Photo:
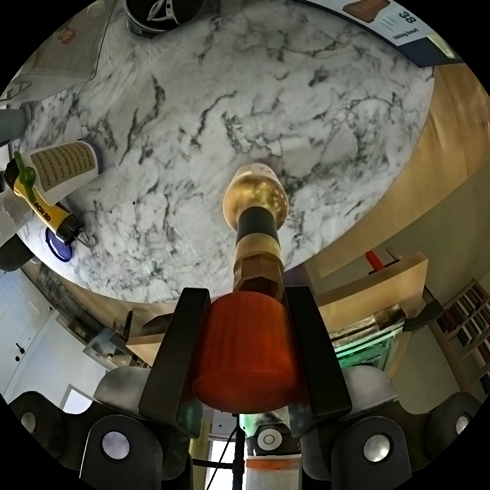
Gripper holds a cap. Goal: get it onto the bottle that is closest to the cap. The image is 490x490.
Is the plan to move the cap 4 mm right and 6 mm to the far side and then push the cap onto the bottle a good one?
Not yet. Tilt the cap's rear end 10° to the far side, pivoting on its leading end. Then make that move, and guide it straight on.
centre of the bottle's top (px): (259, 293)
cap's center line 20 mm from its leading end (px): (245, 390)
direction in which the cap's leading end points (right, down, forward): [0.03, -0.35, 0.94]
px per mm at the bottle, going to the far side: 1.9
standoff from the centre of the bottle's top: 19 mm
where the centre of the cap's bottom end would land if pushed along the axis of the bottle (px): (248, 280)
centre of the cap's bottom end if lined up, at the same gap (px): (260, 336)
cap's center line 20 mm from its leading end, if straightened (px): (245, 396)
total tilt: 10°
